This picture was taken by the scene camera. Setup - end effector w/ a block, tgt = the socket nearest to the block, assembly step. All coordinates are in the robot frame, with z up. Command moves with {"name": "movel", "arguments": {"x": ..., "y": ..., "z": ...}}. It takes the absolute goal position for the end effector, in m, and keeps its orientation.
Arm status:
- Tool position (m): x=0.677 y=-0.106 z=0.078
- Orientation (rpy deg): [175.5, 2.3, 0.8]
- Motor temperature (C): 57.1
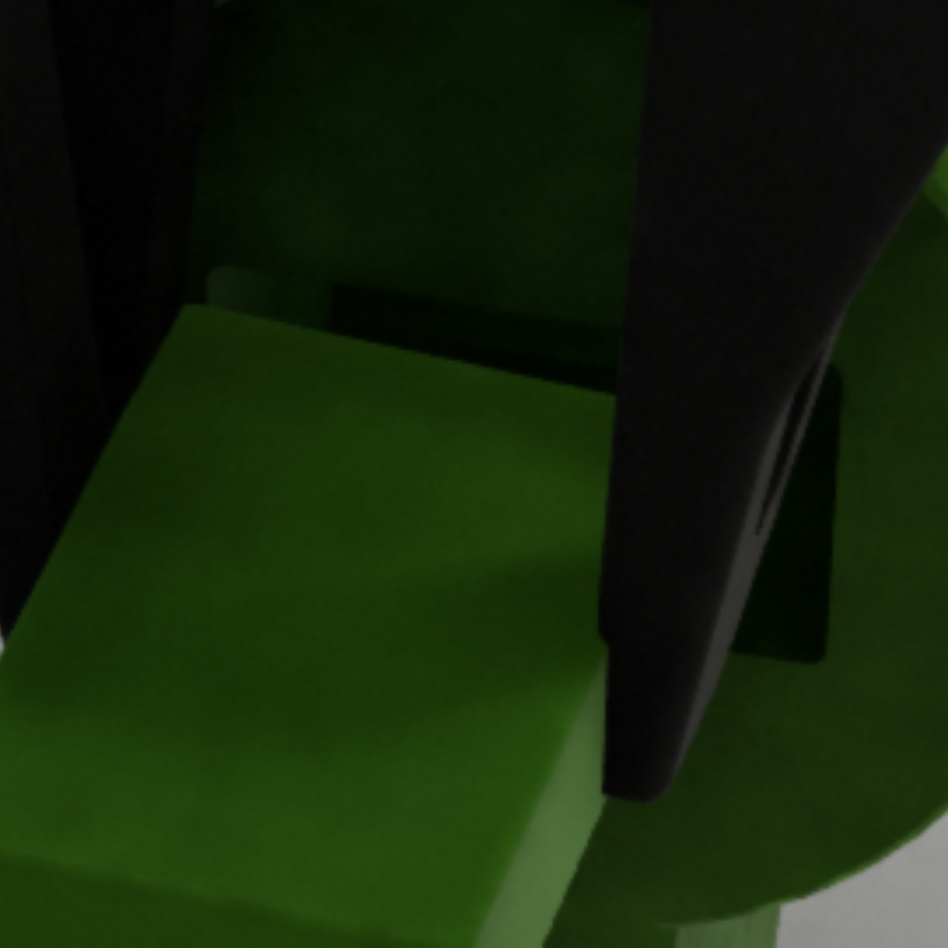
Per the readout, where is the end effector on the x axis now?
0.677
